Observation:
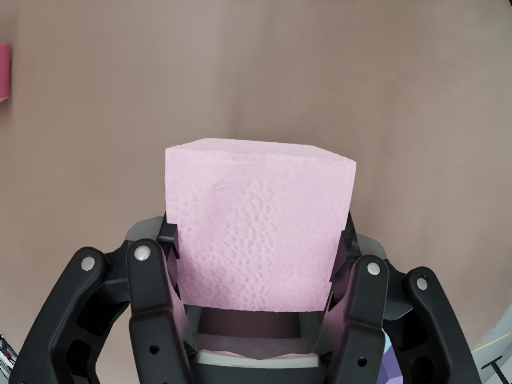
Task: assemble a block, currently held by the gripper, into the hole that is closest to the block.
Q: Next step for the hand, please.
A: Tilt the block's rear end 16.3° toward the camera, pivoting on its leading end. Move the block 2.6 mm right and 1.4 mm toward the camera. Then push it straight in.
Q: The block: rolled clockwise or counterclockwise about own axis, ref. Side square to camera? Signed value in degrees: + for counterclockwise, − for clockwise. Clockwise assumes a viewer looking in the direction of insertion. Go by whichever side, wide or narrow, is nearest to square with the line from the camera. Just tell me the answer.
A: 1.2
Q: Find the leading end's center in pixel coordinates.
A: (250, 269)
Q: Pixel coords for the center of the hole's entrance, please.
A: (254, 283)
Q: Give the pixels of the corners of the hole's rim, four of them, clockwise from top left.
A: (205, 237), (305, 244), (320, 338), (183, 330)
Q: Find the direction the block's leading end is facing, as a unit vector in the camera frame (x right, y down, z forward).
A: [-0.07, 0.96, 0.26]
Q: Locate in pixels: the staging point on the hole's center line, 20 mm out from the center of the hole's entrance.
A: (257, 257)
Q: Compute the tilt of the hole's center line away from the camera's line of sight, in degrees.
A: 37.1
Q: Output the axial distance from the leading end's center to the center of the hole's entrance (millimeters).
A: 9.3
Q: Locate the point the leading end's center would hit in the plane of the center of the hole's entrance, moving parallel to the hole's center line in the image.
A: (249, 280)
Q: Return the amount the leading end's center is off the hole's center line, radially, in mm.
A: 3.0
